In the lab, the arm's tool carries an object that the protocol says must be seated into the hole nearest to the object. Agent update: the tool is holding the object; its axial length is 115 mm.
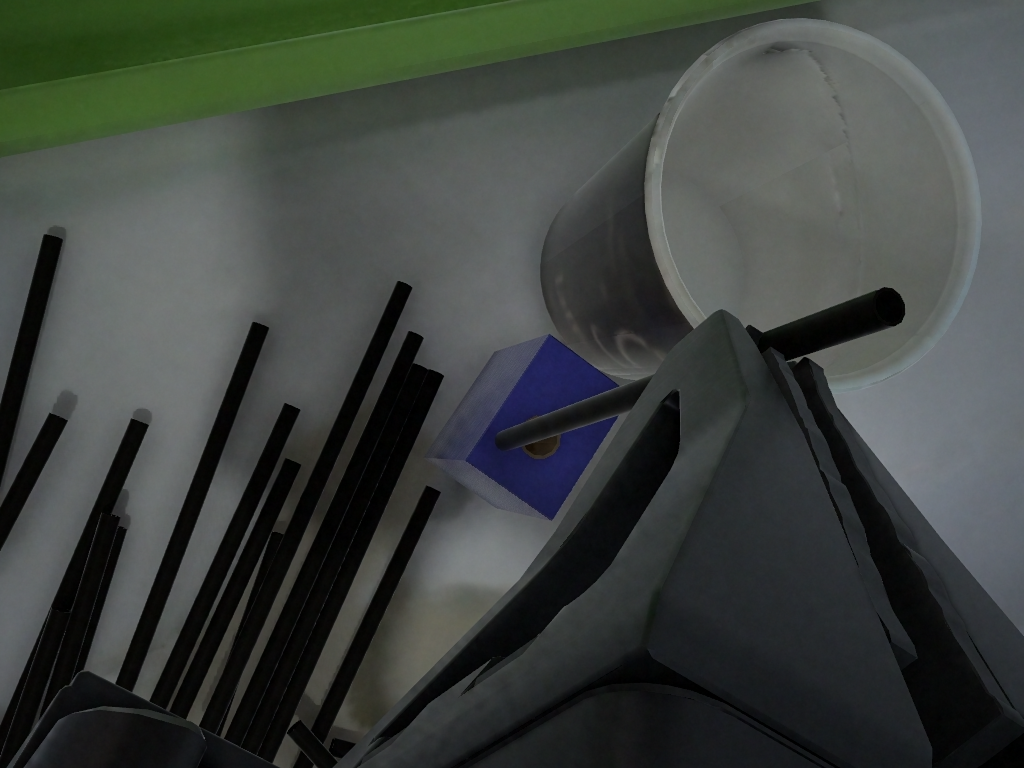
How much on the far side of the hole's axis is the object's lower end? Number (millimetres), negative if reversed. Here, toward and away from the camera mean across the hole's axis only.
-8
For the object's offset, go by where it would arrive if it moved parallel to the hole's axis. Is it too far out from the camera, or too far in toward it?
Too far in toward the camera, 8 mm.
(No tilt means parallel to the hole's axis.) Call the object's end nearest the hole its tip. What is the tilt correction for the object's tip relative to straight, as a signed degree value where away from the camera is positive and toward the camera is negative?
+5°
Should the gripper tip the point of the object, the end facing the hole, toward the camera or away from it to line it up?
Away from it
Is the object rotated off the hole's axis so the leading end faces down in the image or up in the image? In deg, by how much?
down, 7 deg
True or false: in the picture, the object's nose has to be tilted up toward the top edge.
True
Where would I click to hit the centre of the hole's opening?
[540, 437]
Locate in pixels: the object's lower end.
[504, 440]
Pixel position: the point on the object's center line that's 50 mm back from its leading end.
[612, 403]
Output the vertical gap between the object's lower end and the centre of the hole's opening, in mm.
2 mm
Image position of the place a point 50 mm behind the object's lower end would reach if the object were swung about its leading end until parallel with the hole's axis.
[587, 440]
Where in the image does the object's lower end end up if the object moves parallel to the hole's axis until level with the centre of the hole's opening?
[501, 440]
